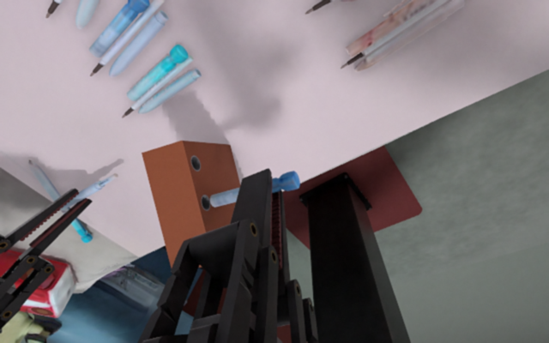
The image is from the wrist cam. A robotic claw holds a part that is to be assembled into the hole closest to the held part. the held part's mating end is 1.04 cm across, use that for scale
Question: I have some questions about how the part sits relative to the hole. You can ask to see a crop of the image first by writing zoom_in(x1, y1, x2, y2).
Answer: zoom_in(170, 160, 270, 260)
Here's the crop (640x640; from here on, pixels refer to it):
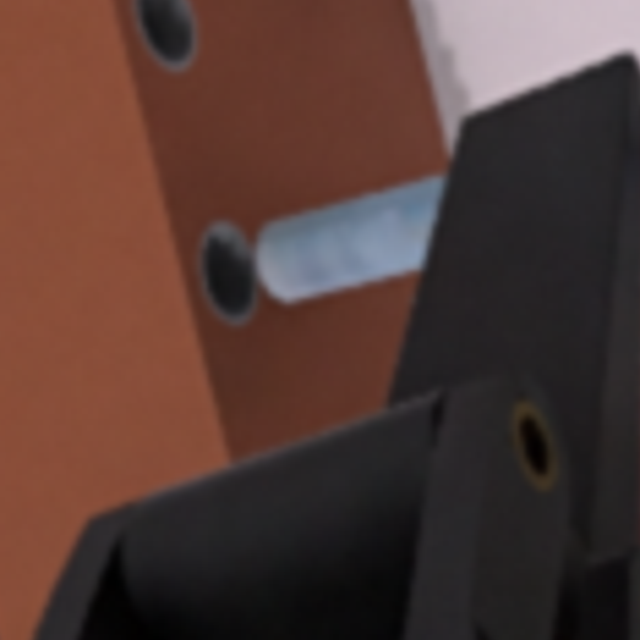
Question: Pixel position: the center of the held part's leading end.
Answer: (282, 261)
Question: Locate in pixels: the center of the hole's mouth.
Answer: (230, 272)
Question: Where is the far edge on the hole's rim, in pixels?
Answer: (253, 267)
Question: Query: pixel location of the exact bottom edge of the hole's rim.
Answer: (239, 317)
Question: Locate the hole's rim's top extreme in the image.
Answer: (220, 227)
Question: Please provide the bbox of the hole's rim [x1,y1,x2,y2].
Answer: [203, 228, 255, 317]
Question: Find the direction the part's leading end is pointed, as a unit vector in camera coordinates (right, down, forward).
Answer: [-0.89, 0.25, 0.37]
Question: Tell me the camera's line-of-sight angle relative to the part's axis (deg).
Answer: 53°
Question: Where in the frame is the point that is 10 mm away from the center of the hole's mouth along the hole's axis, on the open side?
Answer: (297, 256)
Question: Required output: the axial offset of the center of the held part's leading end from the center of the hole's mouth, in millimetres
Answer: 6.4 mm
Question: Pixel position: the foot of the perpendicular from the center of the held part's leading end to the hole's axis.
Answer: (273, 262)
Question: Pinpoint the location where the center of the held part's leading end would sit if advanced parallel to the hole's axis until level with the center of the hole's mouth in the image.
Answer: (239, 270)
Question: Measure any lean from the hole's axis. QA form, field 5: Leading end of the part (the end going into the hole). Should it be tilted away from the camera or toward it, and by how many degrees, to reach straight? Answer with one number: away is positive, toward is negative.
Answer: -8°
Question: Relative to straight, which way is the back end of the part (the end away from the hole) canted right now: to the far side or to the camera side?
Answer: Camera side
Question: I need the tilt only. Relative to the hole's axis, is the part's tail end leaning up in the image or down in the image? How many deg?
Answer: up, 1°
